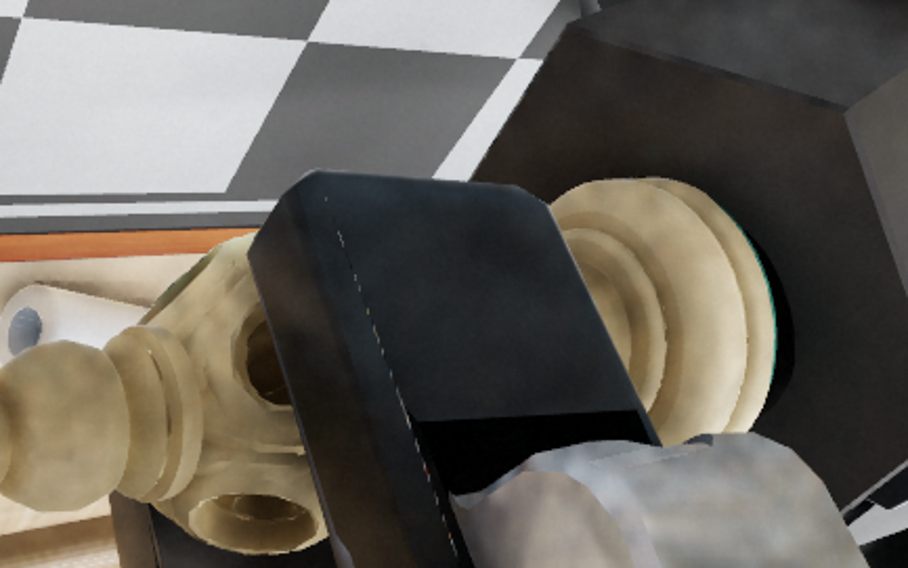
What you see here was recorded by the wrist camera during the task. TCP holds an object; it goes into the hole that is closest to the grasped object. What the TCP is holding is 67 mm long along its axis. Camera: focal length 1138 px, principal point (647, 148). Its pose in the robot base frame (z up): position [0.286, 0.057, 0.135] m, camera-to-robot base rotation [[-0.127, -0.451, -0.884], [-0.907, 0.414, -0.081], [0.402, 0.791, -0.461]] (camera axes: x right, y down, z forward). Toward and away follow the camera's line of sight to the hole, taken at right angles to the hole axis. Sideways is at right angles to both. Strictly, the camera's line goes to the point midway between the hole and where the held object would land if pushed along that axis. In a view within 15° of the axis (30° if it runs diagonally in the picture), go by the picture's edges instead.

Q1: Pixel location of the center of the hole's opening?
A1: (670, 306)
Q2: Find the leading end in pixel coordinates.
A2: (667, 317)
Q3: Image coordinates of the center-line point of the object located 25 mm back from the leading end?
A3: (469, 350)
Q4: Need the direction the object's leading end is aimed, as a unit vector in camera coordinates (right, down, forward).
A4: [0.67, 0.00, 0.74]
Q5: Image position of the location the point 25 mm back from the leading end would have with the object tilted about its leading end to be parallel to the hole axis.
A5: (505, 447)
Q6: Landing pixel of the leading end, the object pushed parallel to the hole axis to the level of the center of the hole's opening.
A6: (697, 293)
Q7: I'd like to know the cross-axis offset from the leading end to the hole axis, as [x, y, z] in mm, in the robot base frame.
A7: [-2.7, 3.0, -0.9]
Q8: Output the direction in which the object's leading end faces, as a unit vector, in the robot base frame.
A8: [-0.74, -0.66, -0.07]
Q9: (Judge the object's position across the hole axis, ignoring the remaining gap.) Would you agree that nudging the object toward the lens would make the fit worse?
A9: Yes
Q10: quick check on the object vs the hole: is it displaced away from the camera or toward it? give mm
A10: toward the camera, 4.1 mm
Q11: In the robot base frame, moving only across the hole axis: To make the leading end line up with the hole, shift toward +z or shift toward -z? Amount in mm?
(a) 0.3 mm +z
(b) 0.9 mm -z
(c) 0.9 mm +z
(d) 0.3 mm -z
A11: b
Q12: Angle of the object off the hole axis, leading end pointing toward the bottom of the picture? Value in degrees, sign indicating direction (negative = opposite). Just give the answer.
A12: 19
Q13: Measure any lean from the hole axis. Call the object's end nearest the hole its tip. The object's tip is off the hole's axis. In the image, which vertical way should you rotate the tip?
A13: Up
